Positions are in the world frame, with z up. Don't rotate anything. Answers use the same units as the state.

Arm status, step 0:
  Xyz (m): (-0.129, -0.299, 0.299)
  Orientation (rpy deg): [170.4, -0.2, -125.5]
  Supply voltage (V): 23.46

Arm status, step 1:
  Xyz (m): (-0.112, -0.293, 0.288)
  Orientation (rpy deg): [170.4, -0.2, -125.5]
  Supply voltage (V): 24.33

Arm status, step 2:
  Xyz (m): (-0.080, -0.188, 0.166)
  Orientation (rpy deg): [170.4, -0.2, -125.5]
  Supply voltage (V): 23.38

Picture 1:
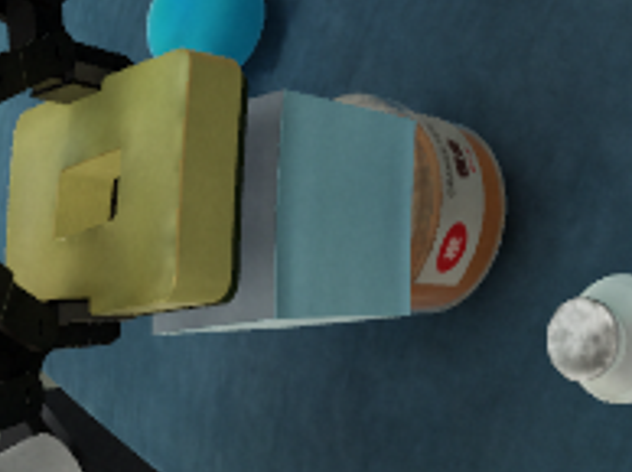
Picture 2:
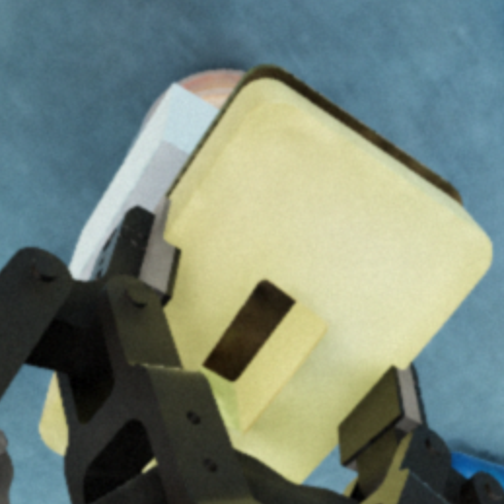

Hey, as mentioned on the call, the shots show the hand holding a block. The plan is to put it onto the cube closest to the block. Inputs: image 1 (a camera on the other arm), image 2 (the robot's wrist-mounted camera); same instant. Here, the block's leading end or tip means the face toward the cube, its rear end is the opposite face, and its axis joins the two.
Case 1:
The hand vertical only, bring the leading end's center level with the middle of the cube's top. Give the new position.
(-0.080, -0.188, 0.149)
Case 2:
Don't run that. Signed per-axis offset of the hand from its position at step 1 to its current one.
(0.032, 0.105, -0.122)
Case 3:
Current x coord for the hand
-0.080
